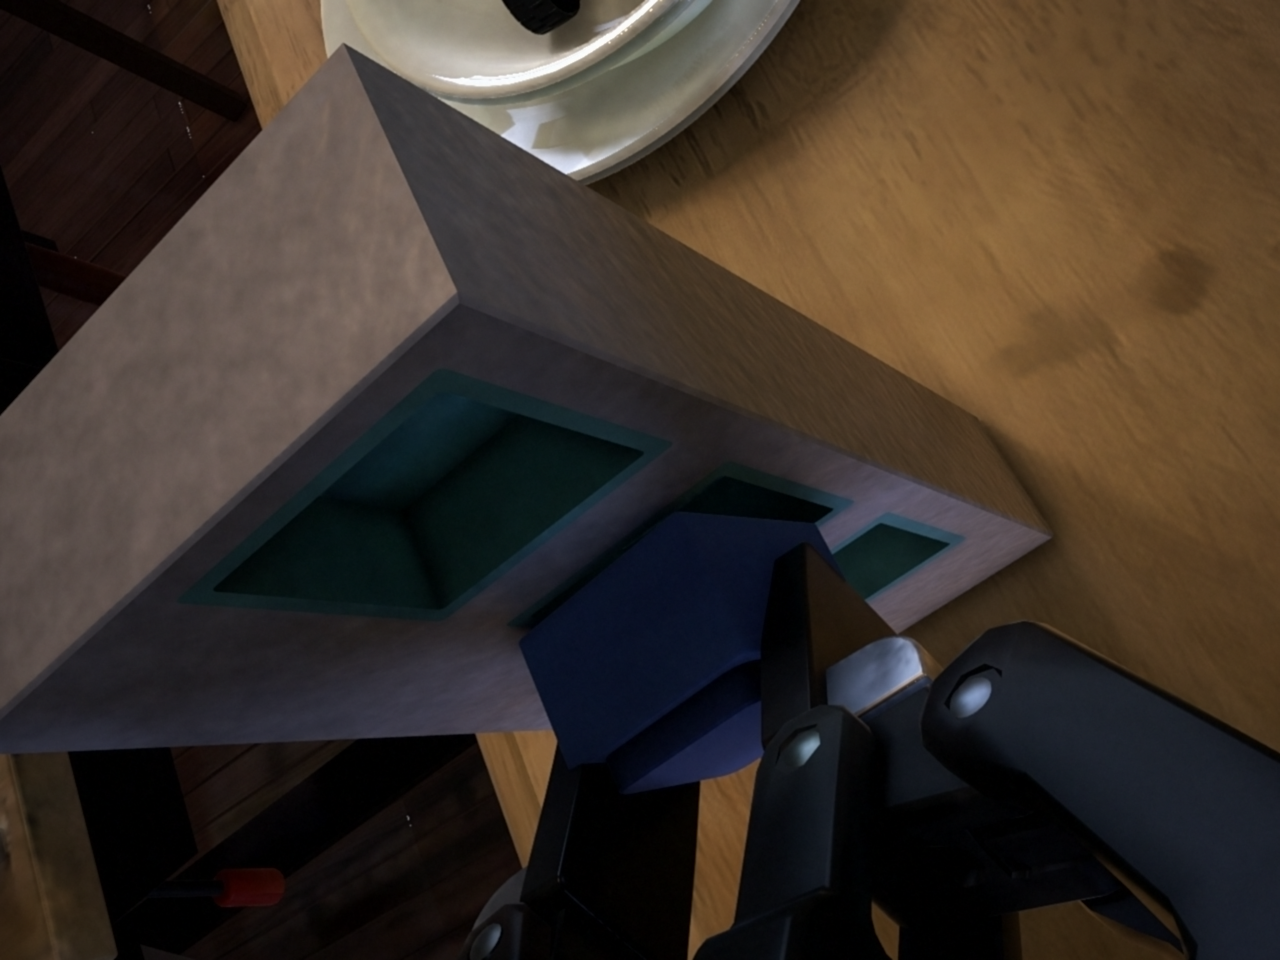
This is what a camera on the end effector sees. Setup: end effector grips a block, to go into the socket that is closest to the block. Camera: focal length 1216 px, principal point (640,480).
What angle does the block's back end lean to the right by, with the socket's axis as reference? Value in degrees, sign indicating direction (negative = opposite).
-1

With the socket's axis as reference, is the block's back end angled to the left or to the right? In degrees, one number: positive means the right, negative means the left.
-1

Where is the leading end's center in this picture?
(669,580)

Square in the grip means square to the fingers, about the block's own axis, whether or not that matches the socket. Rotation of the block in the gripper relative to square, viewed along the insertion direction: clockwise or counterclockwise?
Counterclockwise

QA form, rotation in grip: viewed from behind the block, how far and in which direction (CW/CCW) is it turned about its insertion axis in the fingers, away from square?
9° CCW

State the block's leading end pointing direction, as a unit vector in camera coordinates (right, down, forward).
[-0.39, -0.82, 0.41]

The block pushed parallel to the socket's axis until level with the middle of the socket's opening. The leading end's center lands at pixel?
(665,571)

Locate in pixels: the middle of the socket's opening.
(688,560)

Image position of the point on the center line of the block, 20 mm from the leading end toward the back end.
(732,713)

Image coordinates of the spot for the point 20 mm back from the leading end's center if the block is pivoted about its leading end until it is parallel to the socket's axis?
(734,712)

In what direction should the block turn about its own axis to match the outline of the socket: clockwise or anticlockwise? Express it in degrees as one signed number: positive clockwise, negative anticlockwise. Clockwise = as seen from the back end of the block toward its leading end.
8

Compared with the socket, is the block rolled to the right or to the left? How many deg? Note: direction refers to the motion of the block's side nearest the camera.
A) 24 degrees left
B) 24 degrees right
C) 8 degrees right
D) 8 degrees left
D

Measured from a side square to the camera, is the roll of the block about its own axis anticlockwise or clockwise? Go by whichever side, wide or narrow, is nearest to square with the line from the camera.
anticlockwise

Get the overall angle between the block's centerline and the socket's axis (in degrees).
1 degree
